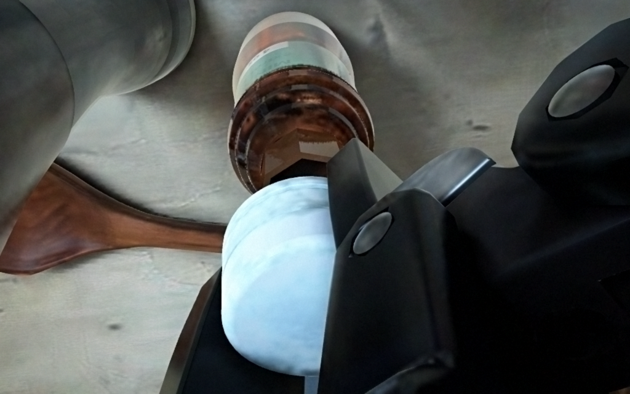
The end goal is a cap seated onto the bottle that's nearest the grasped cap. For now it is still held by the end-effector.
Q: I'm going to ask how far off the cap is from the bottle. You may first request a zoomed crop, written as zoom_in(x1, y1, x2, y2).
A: zoom_in(160, 90, 440, 370)
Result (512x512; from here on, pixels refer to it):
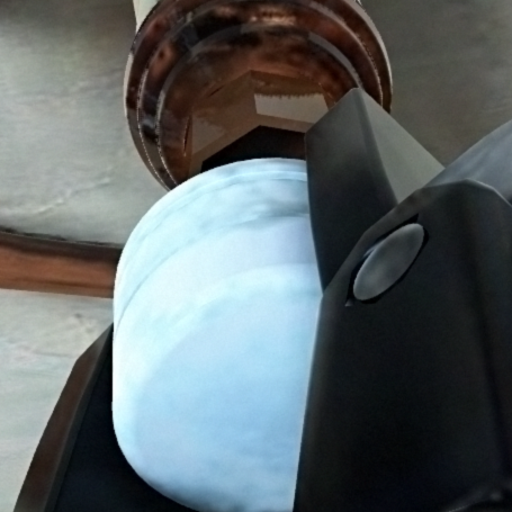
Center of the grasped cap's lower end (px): (266,287)
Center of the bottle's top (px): (275,203)
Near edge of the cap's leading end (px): (246,154)
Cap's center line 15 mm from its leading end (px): (284,384)
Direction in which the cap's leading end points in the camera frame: [-0.12, -0.46, 0.88]
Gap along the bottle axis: 2.40 cm
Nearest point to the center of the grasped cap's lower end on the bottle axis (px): (293,311)
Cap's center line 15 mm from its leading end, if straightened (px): (277,382)
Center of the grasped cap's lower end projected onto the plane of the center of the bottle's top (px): (253,182)

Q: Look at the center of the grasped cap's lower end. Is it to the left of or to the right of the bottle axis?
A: Left

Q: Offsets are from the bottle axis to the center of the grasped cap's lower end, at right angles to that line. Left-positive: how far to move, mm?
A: -2.3 mm

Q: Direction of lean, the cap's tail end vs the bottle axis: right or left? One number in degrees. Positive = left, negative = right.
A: -2

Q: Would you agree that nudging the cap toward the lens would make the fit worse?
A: Yes
